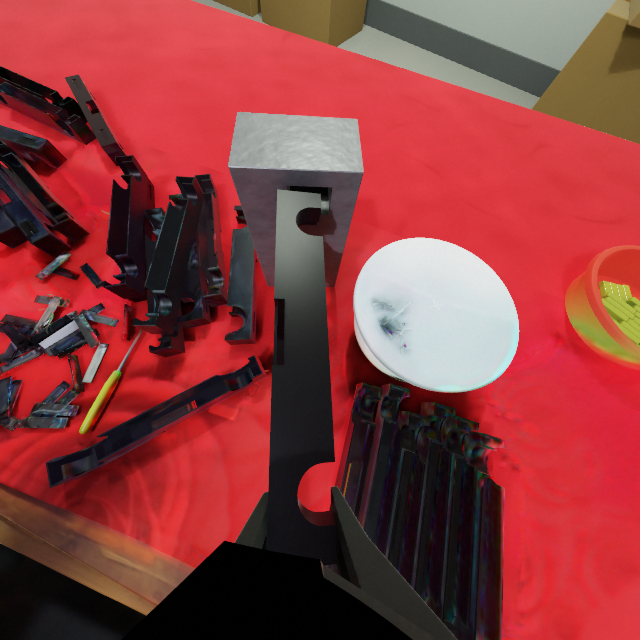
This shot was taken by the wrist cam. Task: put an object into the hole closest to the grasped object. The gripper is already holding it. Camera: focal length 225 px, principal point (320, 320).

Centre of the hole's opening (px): (309, 201)
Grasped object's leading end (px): (298, 204)
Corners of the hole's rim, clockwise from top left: (286, 185), (332, 187), (329, 214), (288, 213)
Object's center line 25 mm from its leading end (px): (298, 233)
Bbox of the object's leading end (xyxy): [277, 189, 320, 217]
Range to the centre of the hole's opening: 19.3 cm
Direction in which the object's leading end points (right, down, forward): [-0.04, -0.94, 0.33]
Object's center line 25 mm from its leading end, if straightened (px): (297, 233)
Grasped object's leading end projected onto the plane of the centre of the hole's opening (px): (298, 192)
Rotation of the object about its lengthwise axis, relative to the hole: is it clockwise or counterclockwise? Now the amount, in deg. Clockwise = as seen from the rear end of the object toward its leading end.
5° clockwise
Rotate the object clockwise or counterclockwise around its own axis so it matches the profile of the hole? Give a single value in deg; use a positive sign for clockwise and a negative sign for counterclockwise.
-5
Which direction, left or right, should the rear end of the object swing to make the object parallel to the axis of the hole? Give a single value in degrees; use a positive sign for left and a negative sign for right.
1
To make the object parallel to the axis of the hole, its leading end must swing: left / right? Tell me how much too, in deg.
1° right
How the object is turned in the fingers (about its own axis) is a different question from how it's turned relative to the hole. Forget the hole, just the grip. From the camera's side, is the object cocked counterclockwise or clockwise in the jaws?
clockwise
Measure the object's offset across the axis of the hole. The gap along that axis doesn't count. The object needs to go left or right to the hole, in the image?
Right
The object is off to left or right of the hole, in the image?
Left
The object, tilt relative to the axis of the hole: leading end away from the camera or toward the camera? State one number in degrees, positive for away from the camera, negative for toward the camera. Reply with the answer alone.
-1
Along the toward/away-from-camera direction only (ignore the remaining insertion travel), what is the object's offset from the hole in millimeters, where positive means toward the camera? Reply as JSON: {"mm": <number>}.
{"mm": 7.2}
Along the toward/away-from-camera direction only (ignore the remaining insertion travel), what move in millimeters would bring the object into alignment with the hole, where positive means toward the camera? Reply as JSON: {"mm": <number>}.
{"mm": -7.2}
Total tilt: 2°
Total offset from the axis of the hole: 10.8 mm
